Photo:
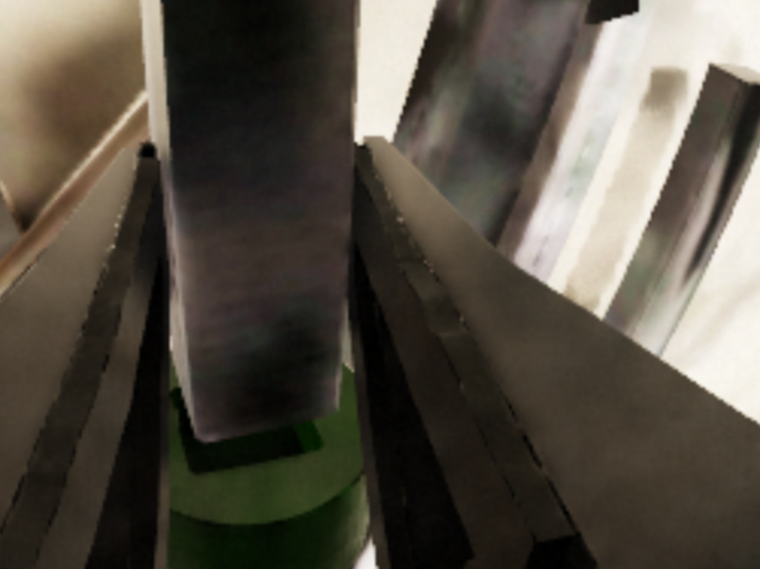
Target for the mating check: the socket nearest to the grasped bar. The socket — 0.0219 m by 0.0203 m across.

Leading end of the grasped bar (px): x=252, y=383
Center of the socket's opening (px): x=243, y=419
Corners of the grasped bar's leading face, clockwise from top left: x=171, y=352, x=298, y=328, x=340, y=412, x=197, y=444
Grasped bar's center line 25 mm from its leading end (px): x=248, y=263
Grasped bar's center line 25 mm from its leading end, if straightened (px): x=247, y=261
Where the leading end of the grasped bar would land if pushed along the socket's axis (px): x=254, y=439
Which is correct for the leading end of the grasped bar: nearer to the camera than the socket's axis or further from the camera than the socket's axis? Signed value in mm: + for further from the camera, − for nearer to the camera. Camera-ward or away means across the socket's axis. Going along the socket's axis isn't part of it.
-4.7
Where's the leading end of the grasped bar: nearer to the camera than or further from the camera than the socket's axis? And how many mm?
4.7 mm nearer
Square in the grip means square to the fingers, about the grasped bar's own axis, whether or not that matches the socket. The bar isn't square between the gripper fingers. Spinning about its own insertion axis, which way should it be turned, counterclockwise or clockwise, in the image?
clockwise
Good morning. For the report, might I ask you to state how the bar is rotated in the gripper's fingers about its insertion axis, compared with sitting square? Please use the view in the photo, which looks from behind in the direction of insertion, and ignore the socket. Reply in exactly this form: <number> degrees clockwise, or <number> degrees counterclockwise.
14 degrees counterclockwise
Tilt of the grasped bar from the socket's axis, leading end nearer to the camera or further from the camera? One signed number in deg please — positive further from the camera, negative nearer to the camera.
1
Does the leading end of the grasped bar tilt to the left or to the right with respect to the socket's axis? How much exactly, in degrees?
0 degrees
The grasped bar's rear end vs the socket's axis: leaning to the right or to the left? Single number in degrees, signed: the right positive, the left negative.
0
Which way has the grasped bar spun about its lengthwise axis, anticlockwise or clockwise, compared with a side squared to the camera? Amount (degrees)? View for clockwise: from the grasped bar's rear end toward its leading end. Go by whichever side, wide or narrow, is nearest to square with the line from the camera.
14 degrees anticlockwise
